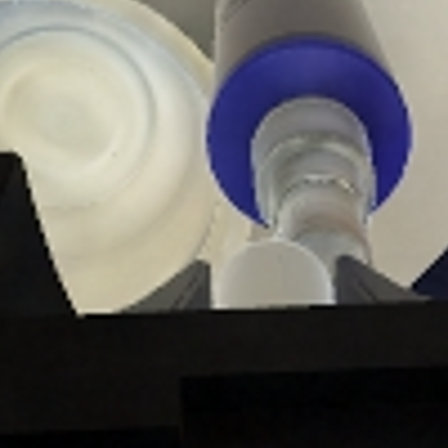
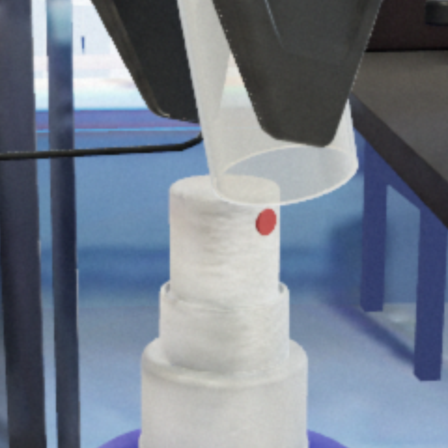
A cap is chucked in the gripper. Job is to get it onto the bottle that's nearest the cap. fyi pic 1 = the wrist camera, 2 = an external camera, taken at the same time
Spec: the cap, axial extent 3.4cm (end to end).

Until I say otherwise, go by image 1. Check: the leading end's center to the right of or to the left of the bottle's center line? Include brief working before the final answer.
Leading end at (273, 301), bottle at (328, 276)
Gap along the axis ≈ 2.7 mm
Pushed straight on, it lands at (273, 291)
Its miss has a component of 56.7 px to the left
Scale that way ≈ 5.33 px/mm
Offset = 56.7 / 5.33 = 10.6 mm
Final answer: left

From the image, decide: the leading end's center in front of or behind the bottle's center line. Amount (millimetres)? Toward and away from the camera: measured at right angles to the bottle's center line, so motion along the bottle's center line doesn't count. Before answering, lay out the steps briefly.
Image 1: leading end at (273, 301), bottle at (328, 276)
Image 2: leading end at (284, 174), bottle at (224, 184)
Let g be the gap along the axis, d the offset away from image 1's camera, and s the offset to the right in image 1
s ≈ -10.6 mm
In image 1 it looks 2.6 mm out along the axis: 0.59 g + 0.81 d + 0.04 s = 2.6
In image 2 it looks 1.4 mm out along the axis: 0.98 g + 0.16 d + 0.15 s = 1.4
Solving: g = 2.8 mm, d = 1.7 mm
Final answer: 1.7 mm behind

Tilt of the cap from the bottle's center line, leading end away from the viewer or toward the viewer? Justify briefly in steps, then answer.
Leading end at (273, 301)
10 mm back along its center line: (274, 327)
If it were straight, that would be at (276, 341)
The difference has a component of 13.2 px toward the viewer
At about 5.28 px/mm, that's 13.2 / 5.28 = 2.5 mm
Its rear end leans asin(2.5 / 10) = 14° that way, so its leading end points away from the viewer
Final answer: away
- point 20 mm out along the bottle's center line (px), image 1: (341, 356)
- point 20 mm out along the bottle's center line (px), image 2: (224, 55)
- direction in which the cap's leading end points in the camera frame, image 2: [0.19, 0.87, 0.45]
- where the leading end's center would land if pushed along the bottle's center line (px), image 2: (284, 192)

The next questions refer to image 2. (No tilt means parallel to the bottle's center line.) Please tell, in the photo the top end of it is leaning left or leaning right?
left

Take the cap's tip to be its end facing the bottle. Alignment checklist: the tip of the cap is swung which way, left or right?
right
